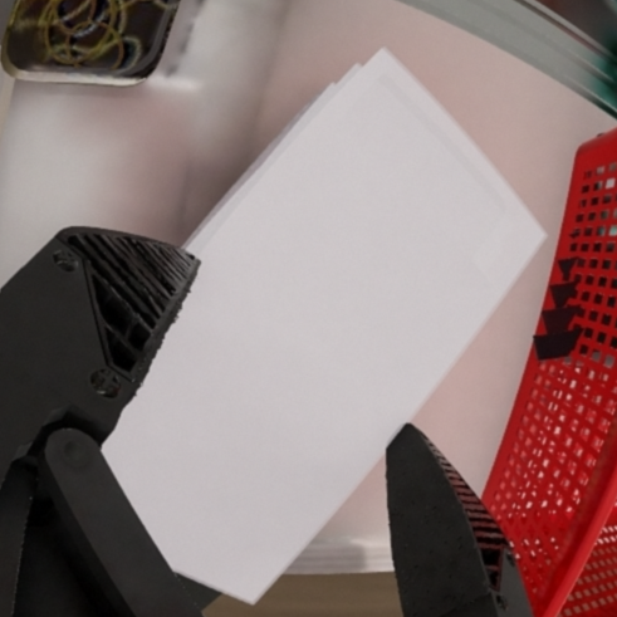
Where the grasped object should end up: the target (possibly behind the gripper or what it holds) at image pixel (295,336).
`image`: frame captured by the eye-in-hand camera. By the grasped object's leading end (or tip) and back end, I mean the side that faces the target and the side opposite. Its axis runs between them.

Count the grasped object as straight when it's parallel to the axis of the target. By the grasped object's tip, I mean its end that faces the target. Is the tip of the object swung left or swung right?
It's swung left.

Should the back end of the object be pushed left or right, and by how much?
Left, 2°

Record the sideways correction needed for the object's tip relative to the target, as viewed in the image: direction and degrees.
Right, 2°

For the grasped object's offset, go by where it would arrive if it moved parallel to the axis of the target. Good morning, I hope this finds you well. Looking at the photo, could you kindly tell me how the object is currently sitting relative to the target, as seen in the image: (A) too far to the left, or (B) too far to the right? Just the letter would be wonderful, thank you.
A

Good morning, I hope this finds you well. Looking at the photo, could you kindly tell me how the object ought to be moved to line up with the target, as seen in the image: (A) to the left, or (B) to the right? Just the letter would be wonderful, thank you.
B

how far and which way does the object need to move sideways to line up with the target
1 mm right
